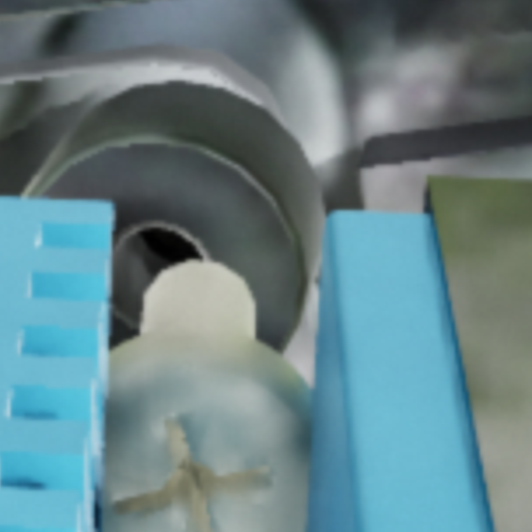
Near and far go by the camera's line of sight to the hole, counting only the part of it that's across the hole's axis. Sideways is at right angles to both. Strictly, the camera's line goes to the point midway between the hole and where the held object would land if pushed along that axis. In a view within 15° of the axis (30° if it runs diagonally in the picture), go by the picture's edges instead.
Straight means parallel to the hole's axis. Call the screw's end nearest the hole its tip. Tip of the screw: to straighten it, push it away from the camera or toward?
Toward

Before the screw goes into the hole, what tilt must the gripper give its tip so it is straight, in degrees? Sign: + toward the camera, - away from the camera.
+3°

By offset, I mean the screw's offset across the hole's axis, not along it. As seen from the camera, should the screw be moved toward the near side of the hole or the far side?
far

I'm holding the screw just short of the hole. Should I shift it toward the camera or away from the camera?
I should shift it away from the camera.

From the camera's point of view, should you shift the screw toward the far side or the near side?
The far side

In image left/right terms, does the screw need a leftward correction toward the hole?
Yes

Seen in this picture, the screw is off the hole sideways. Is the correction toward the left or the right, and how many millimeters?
Toward the left, 2 mm

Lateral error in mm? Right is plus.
2 mm

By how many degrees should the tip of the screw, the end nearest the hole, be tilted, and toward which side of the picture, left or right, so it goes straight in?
7° to the right

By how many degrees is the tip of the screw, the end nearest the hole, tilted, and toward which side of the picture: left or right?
7° to the left

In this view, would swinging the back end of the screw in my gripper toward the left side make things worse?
No
